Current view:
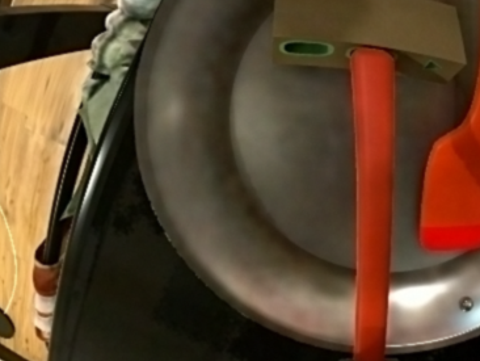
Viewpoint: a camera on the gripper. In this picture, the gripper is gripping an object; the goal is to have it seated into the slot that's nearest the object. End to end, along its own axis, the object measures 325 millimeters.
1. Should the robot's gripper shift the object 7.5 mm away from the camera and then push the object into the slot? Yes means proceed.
No. Tilt the object's tail end 7° towards the camera, pivoting on its leading end. Then make that move, and guide it straight in.
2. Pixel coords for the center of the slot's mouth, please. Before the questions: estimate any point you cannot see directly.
(371, 55)
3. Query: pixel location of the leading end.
(371, 50)
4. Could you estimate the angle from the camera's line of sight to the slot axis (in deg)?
56°
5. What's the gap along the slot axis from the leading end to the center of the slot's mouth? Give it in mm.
2.3 mm
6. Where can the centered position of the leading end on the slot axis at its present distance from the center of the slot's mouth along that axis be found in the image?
(372, 59)
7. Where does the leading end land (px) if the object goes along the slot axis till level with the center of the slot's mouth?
(371, 47)
